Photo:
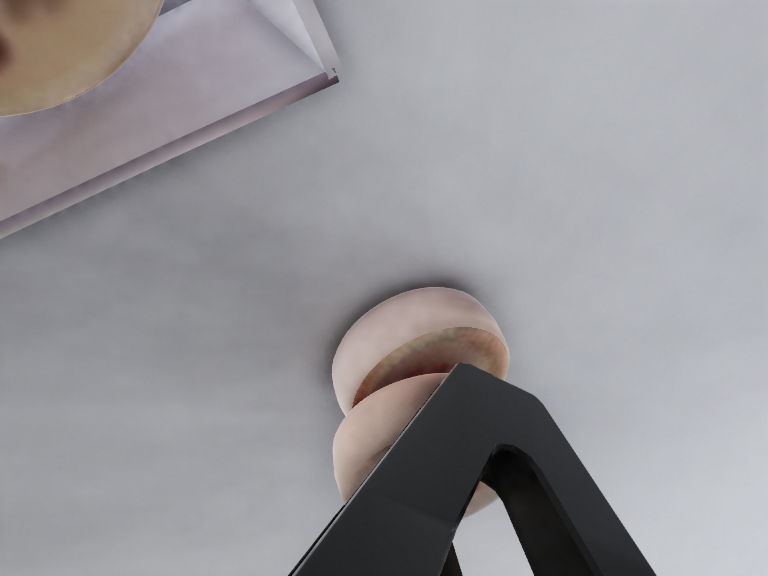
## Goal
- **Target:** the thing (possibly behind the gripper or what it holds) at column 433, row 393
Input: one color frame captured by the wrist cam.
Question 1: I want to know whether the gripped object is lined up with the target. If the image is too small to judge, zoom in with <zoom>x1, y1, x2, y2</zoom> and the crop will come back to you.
<zoom>280, 240, 590, 550</zoom>
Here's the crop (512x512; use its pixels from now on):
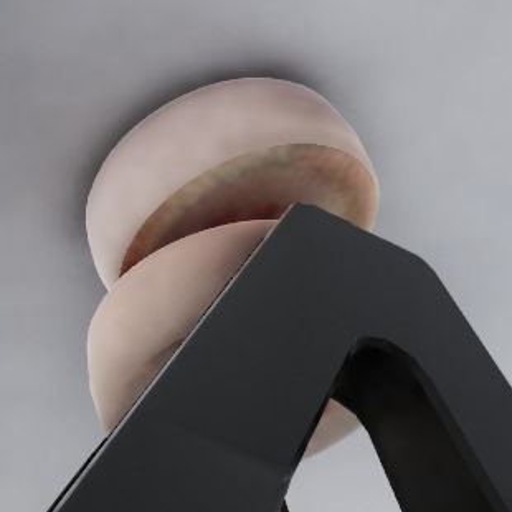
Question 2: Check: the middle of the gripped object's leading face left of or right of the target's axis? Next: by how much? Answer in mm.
4.1 mm left
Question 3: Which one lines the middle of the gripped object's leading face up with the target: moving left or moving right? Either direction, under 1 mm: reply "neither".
right
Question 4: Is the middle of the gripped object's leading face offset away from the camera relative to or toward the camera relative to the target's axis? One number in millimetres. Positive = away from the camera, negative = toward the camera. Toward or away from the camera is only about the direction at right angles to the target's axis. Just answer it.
+1.5
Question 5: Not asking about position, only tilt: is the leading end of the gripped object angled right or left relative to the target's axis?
right
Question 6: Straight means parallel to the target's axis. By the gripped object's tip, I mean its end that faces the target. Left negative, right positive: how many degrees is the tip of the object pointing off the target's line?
8°
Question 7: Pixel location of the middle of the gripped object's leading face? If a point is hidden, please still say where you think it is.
(230, 308)
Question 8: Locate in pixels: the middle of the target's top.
(254, 253)
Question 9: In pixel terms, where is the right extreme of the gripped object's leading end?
(368, 255)
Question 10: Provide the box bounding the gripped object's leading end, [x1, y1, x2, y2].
[84, 209, 371, 394]
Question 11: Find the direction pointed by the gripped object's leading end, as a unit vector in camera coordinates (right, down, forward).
[-0.21, -0.68, 0.70]
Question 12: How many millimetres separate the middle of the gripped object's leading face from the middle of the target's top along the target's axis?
3.0 mm
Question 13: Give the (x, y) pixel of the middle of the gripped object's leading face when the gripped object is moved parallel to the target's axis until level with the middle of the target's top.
(217, 283)
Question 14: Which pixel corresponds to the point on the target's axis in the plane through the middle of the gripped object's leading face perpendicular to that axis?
(267, 277)
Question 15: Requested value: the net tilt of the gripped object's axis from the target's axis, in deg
9
